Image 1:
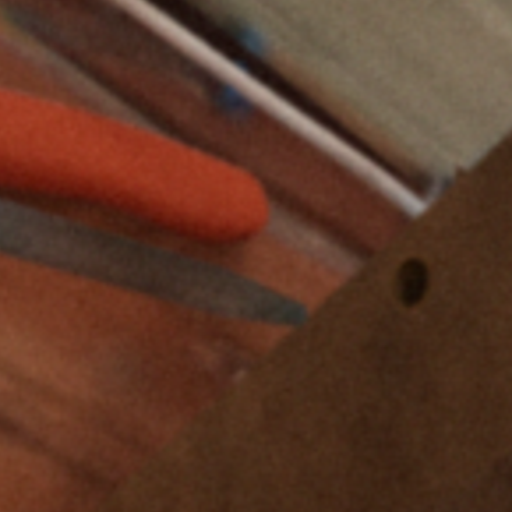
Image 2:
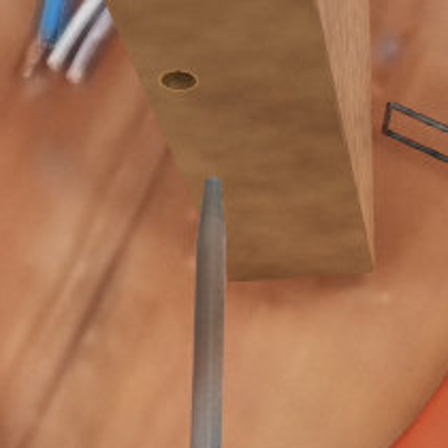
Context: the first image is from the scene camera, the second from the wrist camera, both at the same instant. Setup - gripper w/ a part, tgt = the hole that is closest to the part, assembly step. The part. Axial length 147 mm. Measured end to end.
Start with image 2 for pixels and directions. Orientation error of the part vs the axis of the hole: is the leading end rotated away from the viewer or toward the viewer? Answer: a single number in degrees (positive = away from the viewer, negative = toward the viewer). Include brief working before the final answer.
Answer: If it were straight, the part would be seen about 61° from end-on
It's seen about 60° from end-on
Its rear end leans 61 - 60 = 1° toward the viewer, so its leading end points away from the viewer
Answer: 1
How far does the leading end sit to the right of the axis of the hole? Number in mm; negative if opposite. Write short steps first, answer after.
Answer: Leading end at (212, 180), hole at (178, 80)
Gap along the axis ≈ 14.8 mm
Pushed straight in, it lands at (214, 92)
Its miss has a component of 35.9 px to the right
Scale that way ≈ 6.69 px/mm
Offset = 35.9 / 6.69 = 5.4 mm
Answer: 5.4
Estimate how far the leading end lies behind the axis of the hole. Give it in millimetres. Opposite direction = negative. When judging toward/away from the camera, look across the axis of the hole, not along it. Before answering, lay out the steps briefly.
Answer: Image 2: leading end at (212, 180), hole at (178, 80)
Image 1: leading end at (298, 315), hole at (410, 282)
Let g be the gap along the axis, d the offset away from image 2's camera, and s the offset to the right in image 2
s ≈ 5.4 mm
In image 2 it looks 14.1 mm out along the axis: 0.85 g + 0.53 d - 0.01 s = 14.1
In image 1 it looks 6.1 mm across the axis (down is positive): 0.6 d + 0.8 s = 6.1
Solving: g = 14.8 mm, d = 3.0 mm
Answer: 3.0
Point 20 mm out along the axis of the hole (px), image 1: (273, 241)
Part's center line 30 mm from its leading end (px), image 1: (62, 247)
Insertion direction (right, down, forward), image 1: [0.71, 0.11, 0.70]
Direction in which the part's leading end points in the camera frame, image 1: [0.69, 0.12, 0.71]
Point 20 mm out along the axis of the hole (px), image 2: (175, 201)
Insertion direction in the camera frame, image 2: [0.02, -0.95, 0.30]
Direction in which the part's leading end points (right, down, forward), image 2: [0.02, -0.94, 0.33]
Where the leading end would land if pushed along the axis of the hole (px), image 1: (398, 341)
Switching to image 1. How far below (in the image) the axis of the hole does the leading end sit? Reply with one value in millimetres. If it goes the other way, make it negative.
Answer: 6.2
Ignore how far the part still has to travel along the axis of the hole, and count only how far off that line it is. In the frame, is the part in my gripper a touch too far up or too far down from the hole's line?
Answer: down
